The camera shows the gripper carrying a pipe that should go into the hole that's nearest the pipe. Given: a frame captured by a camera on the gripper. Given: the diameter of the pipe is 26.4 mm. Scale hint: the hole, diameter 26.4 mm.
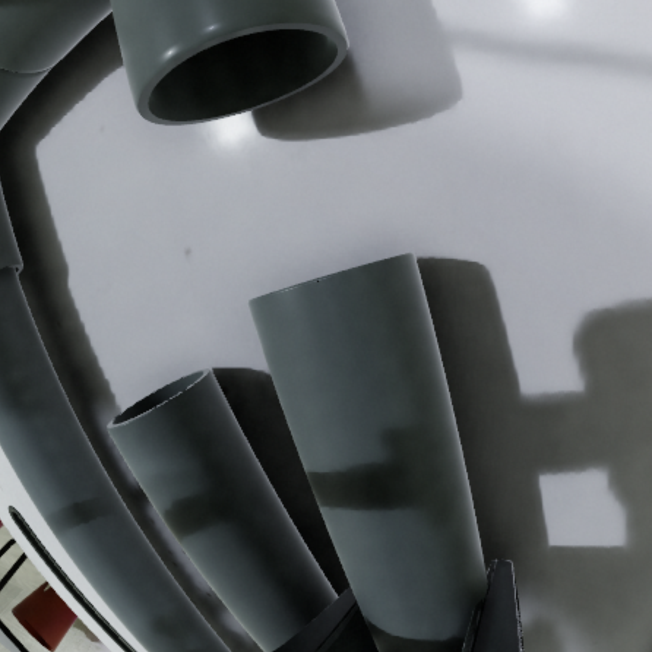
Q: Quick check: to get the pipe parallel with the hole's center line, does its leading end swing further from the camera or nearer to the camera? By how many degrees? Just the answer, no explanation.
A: 5 deg nearer

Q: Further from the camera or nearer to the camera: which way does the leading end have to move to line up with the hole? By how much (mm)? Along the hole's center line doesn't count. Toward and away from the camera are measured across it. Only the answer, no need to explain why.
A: 2.7 mm nearer

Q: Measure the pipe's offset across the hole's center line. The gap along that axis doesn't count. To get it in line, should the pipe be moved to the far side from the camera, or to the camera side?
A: To the camera side, 2.7 mm.

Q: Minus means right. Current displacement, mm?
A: -3.3 mm

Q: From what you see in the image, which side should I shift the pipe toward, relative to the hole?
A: The left

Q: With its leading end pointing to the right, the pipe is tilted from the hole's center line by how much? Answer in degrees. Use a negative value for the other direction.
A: +1

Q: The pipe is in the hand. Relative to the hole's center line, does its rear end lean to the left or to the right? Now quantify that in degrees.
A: 1 deg left
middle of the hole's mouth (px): (243, 78)
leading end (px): (329, 274)
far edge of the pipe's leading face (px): (327, 275)
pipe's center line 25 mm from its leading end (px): (373, 423)
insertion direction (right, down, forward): [-0.28, -0.88, -0.37]
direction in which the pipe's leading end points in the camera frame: [-0.27, -0.92, -0.30]
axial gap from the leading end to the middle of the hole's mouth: 33.2 mm
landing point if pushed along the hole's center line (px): (266, 77)
